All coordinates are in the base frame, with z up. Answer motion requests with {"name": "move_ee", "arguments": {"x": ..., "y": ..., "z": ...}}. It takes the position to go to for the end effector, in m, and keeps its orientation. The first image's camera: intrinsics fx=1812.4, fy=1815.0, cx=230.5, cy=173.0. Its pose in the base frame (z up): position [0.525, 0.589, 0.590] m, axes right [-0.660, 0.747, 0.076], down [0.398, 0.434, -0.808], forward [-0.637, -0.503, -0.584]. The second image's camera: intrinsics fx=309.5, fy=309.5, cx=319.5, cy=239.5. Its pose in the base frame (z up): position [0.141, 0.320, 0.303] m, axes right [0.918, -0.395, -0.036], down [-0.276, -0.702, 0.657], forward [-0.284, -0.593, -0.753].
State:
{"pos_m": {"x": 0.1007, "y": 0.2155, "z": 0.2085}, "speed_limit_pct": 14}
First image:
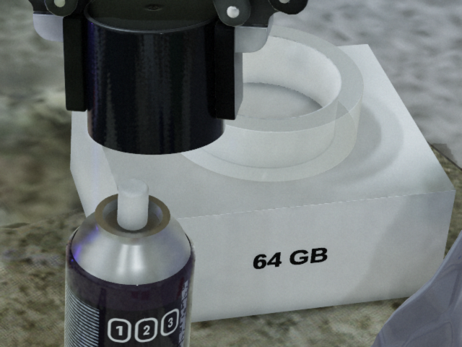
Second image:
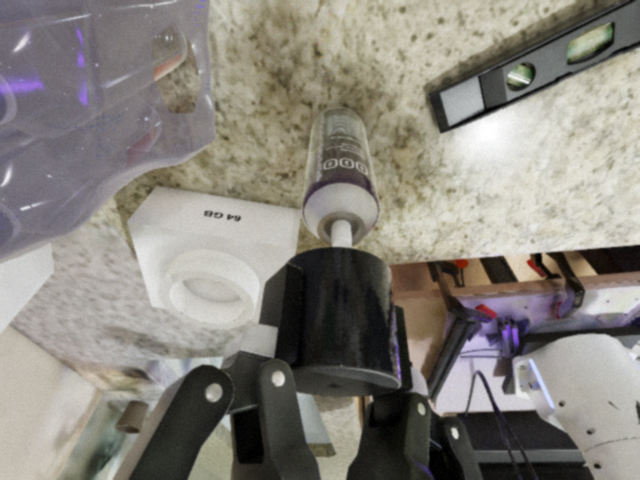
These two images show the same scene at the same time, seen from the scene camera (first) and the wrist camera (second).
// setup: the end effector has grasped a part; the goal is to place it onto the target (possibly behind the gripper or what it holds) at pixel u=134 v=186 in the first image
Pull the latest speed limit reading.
14%
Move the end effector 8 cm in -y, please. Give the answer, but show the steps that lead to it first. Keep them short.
Now at {"x": 0.1007, "y": 0.2155, "z": 0.2085}
Move by {"x": 0.0000, "y": -0.0800, "z": 0.0000}
x: 0.1007 + 0.0000 = 0.1007
y: 0.2155 - 0.0800 = 0.1355
z: 0.2085 + 0.0000 = 0.2085
Answer: {"name": "move_ee", "arguments": {"x": 0.1007, "y": 0.1355, "z": 0.2085}}
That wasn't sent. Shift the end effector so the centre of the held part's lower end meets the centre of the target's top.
{"name": "move_ee", "arguments": {"x": 0.1002, "y": 0.2054, "z": 0.1754}}
